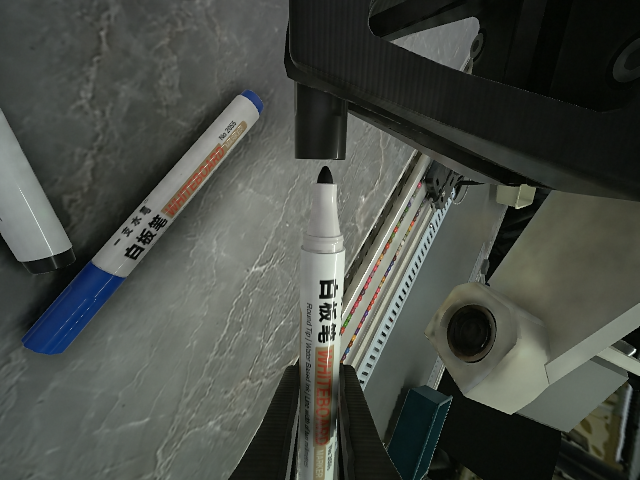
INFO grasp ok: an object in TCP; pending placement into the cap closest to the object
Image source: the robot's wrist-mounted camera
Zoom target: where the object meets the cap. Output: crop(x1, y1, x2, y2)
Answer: crop(270, 150, 380, 260)
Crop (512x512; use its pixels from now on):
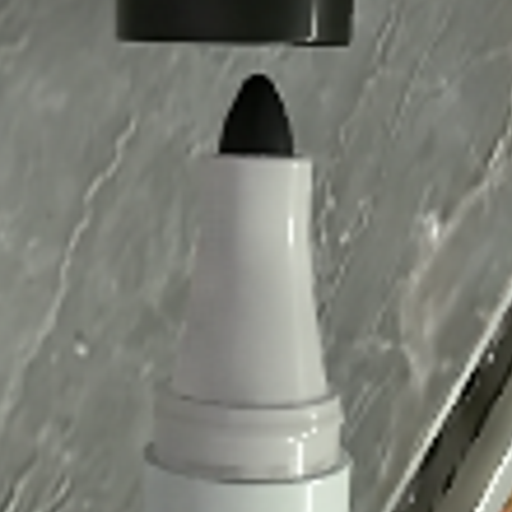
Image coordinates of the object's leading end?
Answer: (258, 73)
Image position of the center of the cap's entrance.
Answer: (232, 43)
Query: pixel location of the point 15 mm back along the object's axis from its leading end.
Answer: (250, 319)
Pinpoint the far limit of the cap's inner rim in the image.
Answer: (233, 43)
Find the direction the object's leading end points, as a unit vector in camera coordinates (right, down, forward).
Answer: [0.03, -0.97, -0.25]
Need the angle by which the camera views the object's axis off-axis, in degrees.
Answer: 87
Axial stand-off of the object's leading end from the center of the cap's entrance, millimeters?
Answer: 1.6 mm
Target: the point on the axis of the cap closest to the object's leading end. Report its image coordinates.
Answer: (232, 72)
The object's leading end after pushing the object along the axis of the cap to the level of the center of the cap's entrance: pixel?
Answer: (259, 44)
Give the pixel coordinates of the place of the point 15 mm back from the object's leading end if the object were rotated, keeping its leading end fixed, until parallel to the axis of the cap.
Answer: (252, 316)
